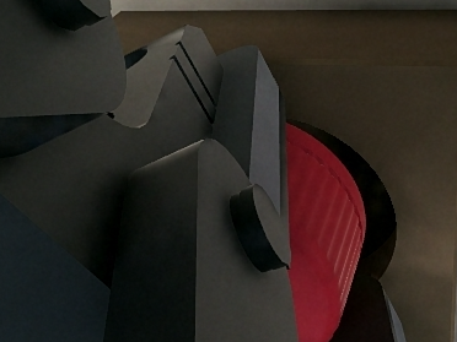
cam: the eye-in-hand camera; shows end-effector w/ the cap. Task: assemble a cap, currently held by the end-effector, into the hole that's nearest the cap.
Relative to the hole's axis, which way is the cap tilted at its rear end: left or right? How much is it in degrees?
1 degree right
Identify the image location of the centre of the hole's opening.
(276, 221)
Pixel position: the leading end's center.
(252, 209)
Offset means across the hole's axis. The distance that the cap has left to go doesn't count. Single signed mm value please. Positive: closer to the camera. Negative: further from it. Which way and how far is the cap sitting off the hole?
3.8
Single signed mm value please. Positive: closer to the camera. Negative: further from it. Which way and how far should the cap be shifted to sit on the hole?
-3.8
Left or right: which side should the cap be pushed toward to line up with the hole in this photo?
right
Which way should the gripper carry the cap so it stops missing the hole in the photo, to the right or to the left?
It should carry it to the right.
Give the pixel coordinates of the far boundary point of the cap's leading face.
(220, 280)
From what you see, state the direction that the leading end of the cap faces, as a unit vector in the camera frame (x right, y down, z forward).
[0.26, -0.57, 0.78]
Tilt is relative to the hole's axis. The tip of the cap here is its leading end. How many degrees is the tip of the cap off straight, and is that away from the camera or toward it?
3°, toward the camera
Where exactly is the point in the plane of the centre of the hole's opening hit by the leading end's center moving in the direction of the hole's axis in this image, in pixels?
(261, 190)
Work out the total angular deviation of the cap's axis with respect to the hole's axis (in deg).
3
